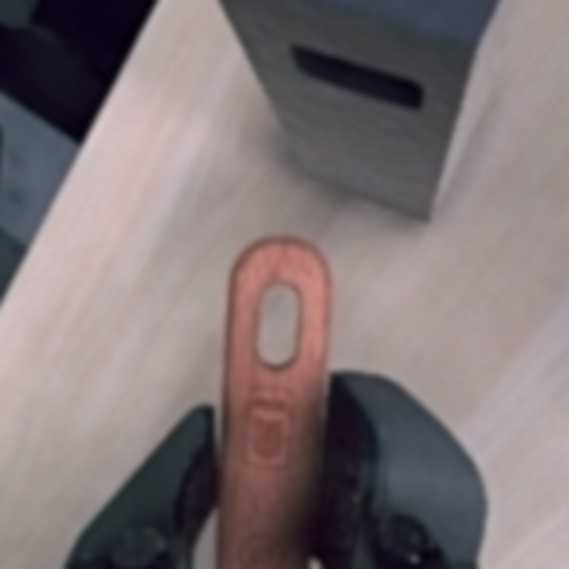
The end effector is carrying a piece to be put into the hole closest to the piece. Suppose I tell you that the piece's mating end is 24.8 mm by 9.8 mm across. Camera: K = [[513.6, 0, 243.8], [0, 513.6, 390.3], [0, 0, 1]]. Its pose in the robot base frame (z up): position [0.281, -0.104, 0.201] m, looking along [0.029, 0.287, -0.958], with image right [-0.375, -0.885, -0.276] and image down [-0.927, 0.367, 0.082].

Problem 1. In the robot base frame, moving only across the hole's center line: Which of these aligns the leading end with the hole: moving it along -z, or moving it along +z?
+z

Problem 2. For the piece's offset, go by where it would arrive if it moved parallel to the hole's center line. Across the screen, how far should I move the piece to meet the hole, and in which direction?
1.1 mm to the right

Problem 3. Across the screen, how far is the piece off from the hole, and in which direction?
1.1 mm to the left

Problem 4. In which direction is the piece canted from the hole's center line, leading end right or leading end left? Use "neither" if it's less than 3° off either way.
Left

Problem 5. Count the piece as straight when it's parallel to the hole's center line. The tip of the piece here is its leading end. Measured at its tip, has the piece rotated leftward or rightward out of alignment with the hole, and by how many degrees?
Leftward, 19.7°

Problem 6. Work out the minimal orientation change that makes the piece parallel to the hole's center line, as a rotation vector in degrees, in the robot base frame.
[3, 3, -19]

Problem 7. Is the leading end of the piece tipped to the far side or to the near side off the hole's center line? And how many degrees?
1.3° to the far side

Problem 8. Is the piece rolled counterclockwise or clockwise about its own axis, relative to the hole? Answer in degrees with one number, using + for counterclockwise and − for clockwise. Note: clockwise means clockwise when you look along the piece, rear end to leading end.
-13.9

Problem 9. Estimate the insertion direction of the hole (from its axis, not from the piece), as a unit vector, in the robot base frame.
[0.68, -0.73, 0.00]

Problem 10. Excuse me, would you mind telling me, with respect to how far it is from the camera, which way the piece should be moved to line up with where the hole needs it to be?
Nearer the camera
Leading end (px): (283, 237)
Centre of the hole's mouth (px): (356, 78)
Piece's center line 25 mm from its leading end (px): (276, 343)
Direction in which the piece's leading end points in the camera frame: [0.06, -0.98, -0.17]
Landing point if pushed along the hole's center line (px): (339, 104)
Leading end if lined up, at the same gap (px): (291, 231)
